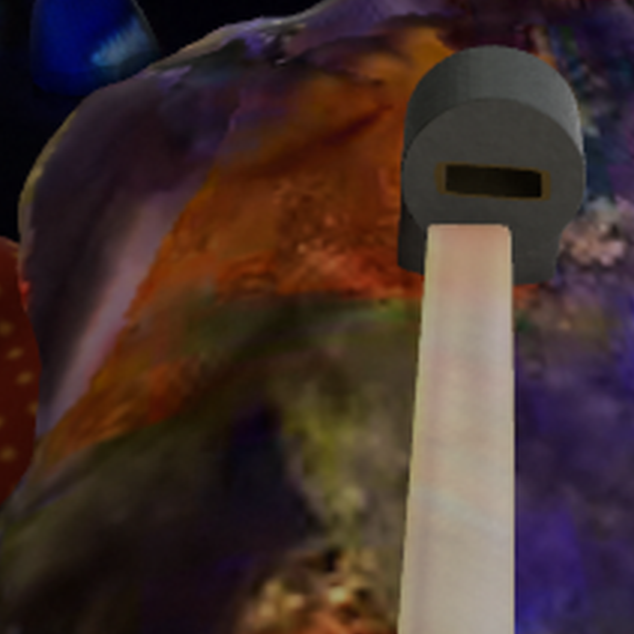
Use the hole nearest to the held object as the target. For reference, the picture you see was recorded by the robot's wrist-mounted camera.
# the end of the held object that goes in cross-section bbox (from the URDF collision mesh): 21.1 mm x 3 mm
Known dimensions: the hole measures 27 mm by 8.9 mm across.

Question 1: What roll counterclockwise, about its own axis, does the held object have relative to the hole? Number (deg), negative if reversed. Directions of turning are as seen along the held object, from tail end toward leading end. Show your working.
Across its leading end, its midline runs from [430, 226] to [510, 229]
Matched to the hole, that would run from [430, 224] to [510, 230]
So it's rolled about 3° counterclockwise
=> +3
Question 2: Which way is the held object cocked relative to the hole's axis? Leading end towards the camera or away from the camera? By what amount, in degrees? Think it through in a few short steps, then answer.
If it were straight, the held object would be seen about 31° from end-on
It's seen about 32° from end-on
Its tail end leans 32 - 31 = 1° away from the camera, so its leading end points towards the camera
=> Towards, 1°
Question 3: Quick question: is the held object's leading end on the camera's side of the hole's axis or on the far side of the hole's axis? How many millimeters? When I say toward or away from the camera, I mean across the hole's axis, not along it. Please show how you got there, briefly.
Leading end at [470, 227], hole at [492, 181]
Gap along the axis ≈ 26.7 mm
Pushed straight in, it lands at [470, 176]
Its miss has a component of 5.8 px towards the camera
Scale that way ≈ 3.23 px/mm
Offset = 5.8 / 3.23 = 1.8 mm
=> Camera's side, 1.8 mm
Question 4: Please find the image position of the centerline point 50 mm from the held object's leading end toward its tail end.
[466, 345]
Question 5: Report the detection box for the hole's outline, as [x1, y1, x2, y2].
[443, 165, 542, 198]
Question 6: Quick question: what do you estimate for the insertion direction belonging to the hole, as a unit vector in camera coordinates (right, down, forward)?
[0.05, -0.48, 0.88]
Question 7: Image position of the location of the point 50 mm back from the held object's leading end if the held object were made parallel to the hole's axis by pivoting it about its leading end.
[468, 342]
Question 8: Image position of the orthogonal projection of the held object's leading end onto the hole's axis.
[493, 233]
